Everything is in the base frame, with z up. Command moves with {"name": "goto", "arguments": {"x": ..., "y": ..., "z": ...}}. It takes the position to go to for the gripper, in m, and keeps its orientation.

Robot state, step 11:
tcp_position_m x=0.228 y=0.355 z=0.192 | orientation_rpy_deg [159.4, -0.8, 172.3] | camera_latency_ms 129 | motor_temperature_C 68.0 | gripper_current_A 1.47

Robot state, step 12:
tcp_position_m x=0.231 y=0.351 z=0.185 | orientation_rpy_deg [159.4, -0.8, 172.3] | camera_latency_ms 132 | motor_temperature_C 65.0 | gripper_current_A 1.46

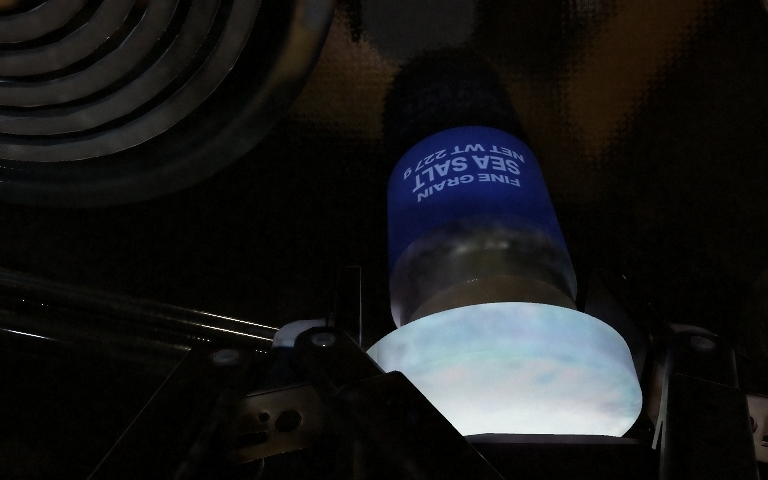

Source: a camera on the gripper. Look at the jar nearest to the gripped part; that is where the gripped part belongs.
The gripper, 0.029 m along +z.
{"name": "goto", "arguments": {"x": 0.231, "y": 0.351, "z": 0.214}}

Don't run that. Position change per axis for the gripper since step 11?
x=0.003 y=-0.004 z=-0.007

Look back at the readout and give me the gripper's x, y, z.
x=0.231 y=0.351 z=0.185

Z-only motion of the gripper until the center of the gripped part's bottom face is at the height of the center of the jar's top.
{"name": "goto", "arguments": {"x": 0.231, "y": 0.351, "z": 0.146}}
